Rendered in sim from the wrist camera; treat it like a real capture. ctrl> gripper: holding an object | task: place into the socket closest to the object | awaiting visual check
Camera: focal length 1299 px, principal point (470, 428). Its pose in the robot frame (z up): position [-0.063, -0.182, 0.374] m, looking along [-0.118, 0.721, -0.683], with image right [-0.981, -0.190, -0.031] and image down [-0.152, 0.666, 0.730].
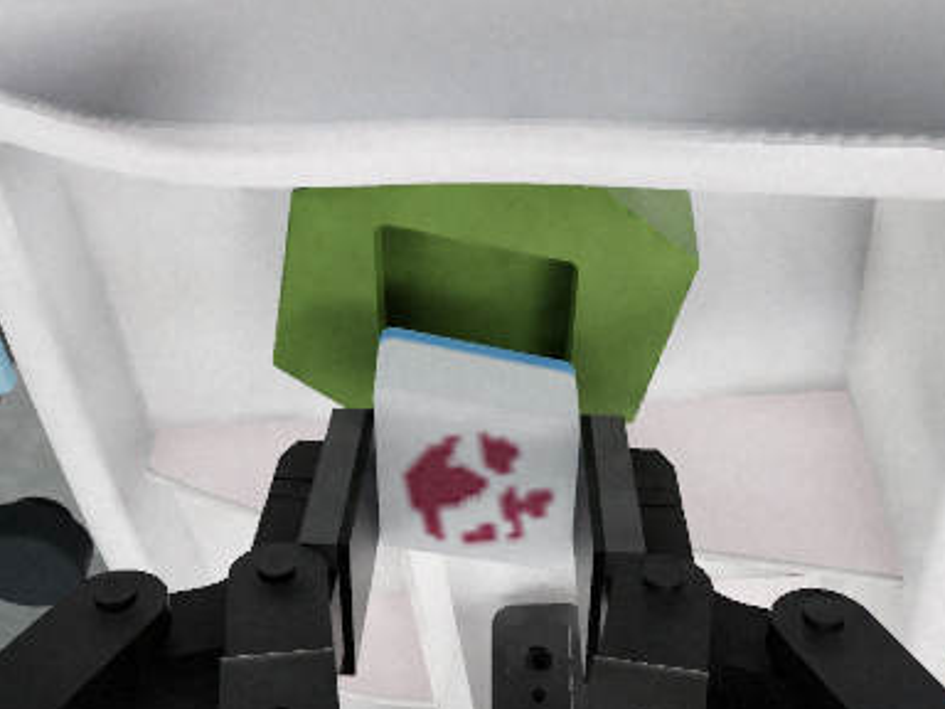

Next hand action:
Tilt the object's back end 9° farther from the camera, pivoting on its leading end. Shift the object 1 mm left and 10 mm closer to the camera. Then slide it straight in.
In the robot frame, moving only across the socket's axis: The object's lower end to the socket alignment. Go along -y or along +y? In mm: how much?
10 mm -y
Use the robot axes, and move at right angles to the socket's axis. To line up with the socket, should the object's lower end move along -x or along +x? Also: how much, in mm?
2 mm +x
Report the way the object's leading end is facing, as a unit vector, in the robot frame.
[0.00, 0.16, -0.99]
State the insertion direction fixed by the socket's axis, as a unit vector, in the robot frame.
[0.00, 0.00, -1.00]
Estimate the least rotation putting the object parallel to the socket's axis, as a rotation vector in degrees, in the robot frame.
[-9, 0, 0]
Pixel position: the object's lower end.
(477, 414)
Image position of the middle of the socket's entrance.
(476, 319)
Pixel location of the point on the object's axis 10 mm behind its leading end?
(477, 453)
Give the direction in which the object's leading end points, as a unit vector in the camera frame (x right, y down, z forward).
[0.00, -0.62, 0.79]
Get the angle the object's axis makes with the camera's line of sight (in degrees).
37
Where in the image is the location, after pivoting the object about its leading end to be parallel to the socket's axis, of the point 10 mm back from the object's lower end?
(475, 460)
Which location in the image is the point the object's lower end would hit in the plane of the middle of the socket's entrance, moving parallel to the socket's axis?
(479, 363)
